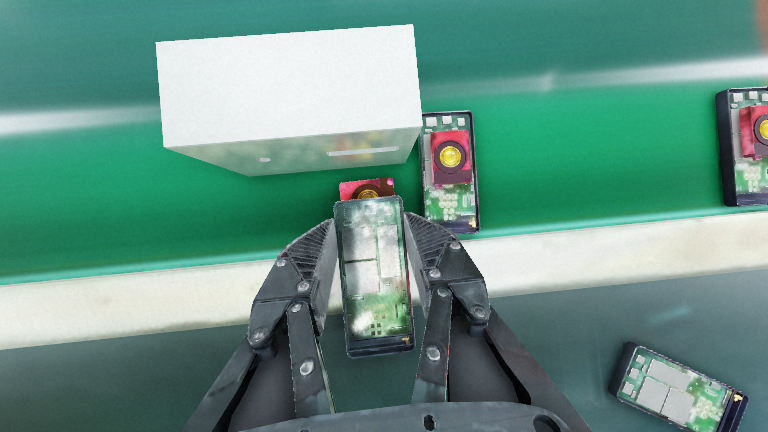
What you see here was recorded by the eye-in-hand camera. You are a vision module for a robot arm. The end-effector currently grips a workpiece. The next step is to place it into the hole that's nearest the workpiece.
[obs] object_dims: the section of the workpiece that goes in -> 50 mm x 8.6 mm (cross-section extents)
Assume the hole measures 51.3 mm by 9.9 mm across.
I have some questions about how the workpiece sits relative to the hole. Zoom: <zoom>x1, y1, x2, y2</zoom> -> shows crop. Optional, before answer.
<zoom>240, 80, 590, 430</zoom>
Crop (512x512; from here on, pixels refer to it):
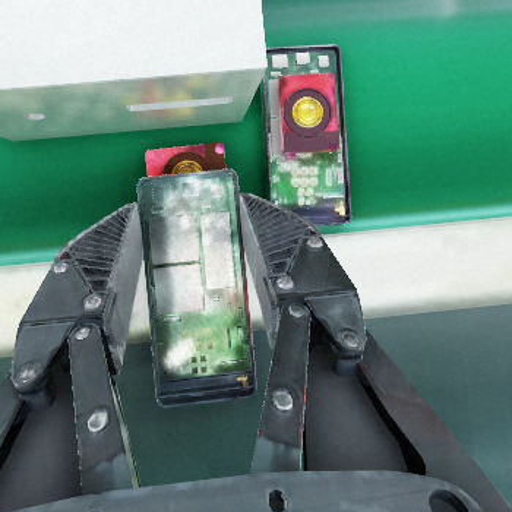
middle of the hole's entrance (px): (180, 104)
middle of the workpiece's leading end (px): (187, 173)
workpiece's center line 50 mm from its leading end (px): (197, 272)
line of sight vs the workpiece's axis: 85.4°
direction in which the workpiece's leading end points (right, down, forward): [-0.10, -0.99, 0.00]
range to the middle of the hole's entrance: 17.0 cm
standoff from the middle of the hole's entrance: 34 mm
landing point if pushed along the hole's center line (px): (180, 106)
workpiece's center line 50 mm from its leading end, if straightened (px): (196, 273)
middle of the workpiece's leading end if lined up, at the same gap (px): (186, 172)

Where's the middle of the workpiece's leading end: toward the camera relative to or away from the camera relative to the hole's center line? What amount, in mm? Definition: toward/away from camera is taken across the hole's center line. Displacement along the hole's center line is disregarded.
Can't tell exactly from this view: somewhere between 3 mm toward and 8 mm away. I'd look again from closer, or from another side.

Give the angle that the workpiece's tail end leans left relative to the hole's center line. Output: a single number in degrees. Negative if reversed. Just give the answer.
-0.5
